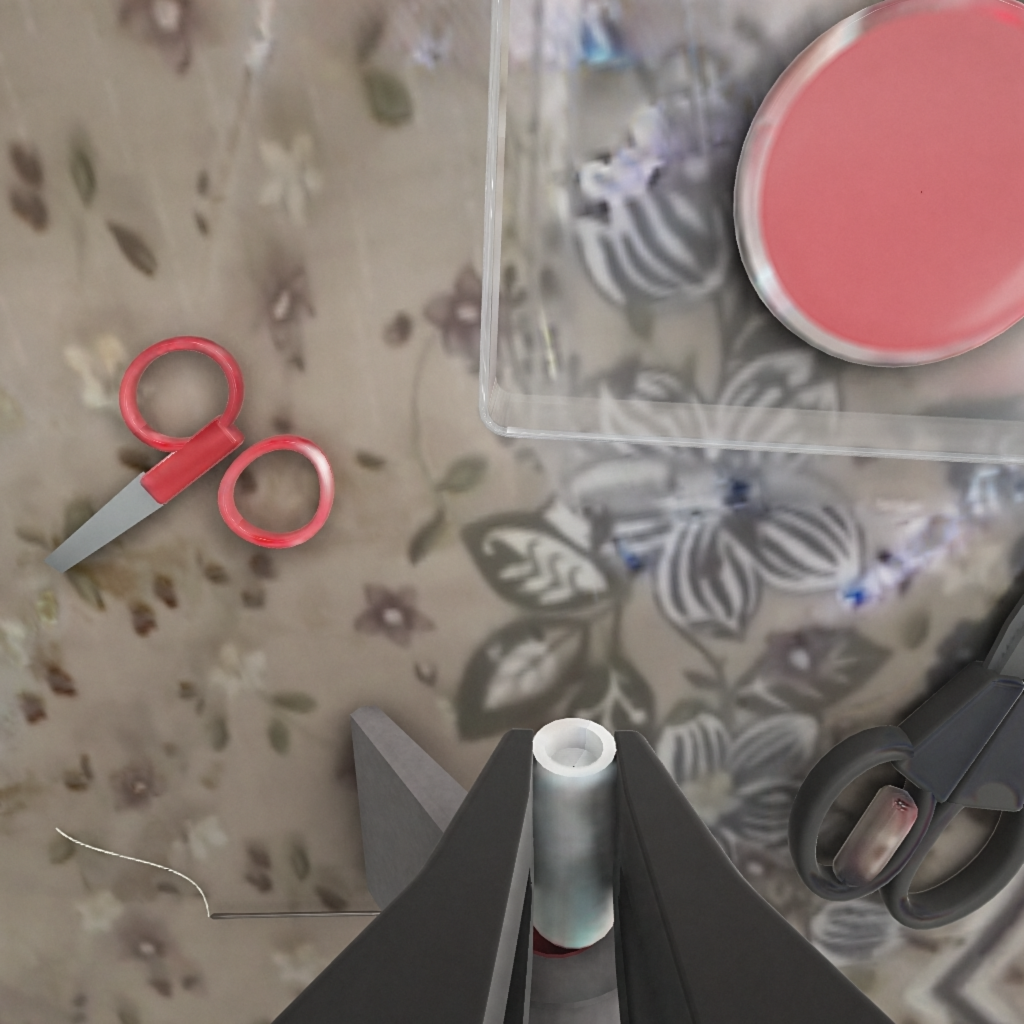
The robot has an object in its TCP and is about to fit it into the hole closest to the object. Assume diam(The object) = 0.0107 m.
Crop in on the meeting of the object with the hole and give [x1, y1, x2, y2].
[280, 594, 710, 1024]
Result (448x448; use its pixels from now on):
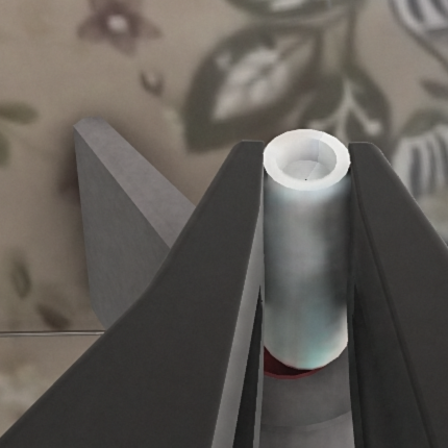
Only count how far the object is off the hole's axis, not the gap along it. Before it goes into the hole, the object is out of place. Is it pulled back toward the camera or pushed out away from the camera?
Pulled back
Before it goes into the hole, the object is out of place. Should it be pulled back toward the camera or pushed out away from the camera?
Pushed out
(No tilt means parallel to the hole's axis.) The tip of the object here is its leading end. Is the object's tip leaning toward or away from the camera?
It's leaning away from the camera.
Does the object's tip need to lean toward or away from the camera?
It needs to lean toward the camera.
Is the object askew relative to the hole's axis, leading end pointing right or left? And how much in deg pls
0 degrees
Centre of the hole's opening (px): (286, 336)
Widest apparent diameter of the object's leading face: 90 px
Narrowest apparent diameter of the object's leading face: 77 px
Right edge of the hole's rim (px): (334, 338)
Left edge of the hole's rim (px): (239, 335)
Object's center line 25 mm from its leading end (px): (306, 181)
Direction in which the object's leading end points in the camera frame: [0.02, 0.88, 0.48]
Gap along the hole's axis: 2 mm
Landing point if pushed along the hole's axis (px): (304, 350)
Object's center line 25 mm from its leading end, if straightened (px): (305, 162)
